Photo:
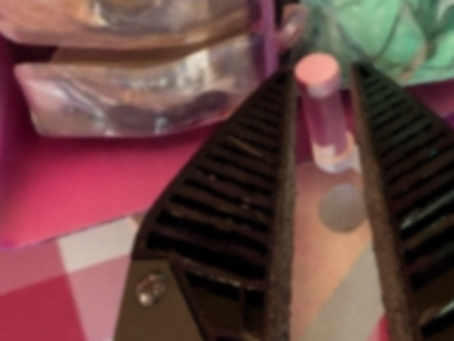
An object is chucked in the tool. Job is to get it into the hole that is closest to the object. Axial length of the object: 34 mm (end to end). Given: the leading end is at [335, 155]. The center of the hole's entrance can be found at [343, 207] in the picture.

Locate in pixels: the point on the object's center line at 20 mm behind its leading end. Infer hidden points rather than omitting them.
[328, 103]
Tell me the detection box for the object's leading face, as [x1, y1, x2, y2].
[314, 138, 356, 174]
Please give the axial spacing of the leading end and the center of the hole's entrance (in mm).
16
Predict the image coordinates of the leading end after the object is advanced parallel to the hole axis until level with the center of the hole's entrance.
[341, 194]
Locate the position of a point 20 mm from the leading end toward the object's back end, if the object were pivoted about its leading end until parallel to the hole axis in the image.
[327, 104]
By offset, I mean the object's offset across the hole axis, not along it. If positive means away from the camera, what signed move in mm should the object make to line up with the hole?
-4 mm
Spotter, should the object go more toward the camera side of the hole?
Yes
